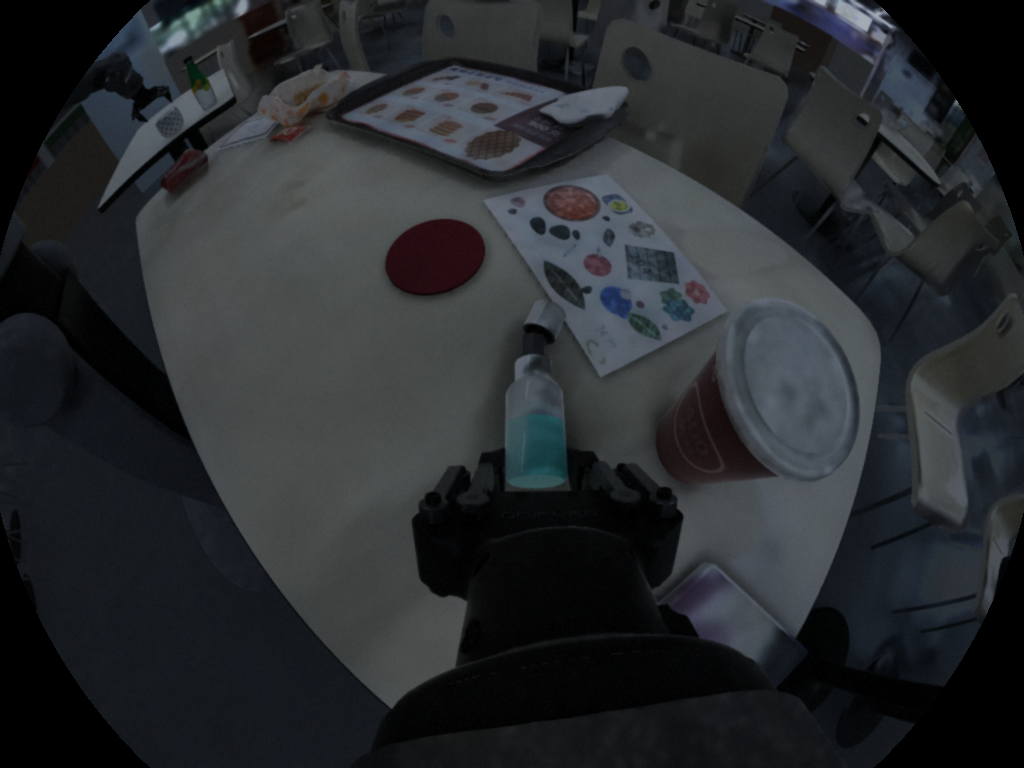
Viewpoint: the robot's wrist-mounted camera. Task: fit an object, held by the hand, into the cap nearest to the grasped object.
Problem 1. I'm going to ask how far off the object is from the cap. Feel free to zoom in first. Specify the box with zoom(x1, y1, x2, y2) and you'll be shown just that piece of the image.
zoom(430, 310, 560, 440)
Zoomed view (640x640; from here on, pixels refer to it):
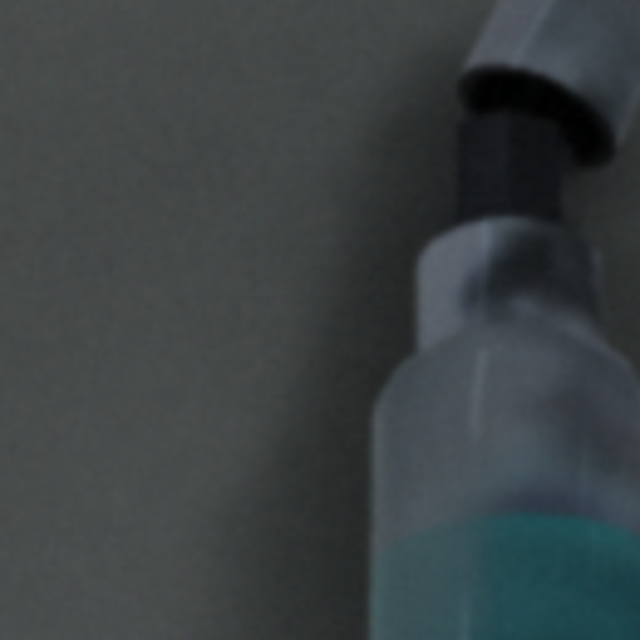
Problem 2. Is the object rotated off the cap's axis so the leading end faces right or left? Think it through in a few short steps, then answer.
Leading end at (504, 152)
50 mm back along its center line: (515, 467)
If it were straight, that would be at (356, 456)
The difference has a component of 145.9 px right
At about 7.67 px/mm, that's 145.9 / 7.67 = 19.0 mm
Its back end leans asin(19.0 / 50) = 22° that way, so its leading end points left
Answer: Left
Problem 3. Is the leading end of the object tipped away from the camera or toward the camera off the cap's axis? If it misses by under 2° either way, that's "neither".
Away
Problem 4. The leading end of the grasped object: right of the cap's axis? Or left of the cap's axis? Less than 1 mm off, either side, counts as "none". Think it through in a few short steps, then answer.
Leading end at (504, 152), cap at (536, 118)
Gap along the axis ≈ 6.9 mm
Pushed straight in, it lands at (523, 113)
Its miss has a component of 13.5 px left
Scale that way ≈ 6.95 px/mm
Offset = 13.5 / 6.95 = 1.9 mm
Answer: Left
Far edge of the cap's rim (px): (521, 148)
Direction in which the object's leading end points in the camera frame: [0.00, -0.87, 0.49]
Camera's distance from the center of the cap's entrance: 25.9 cm
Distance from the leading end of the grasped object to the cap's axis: 2.0 mm
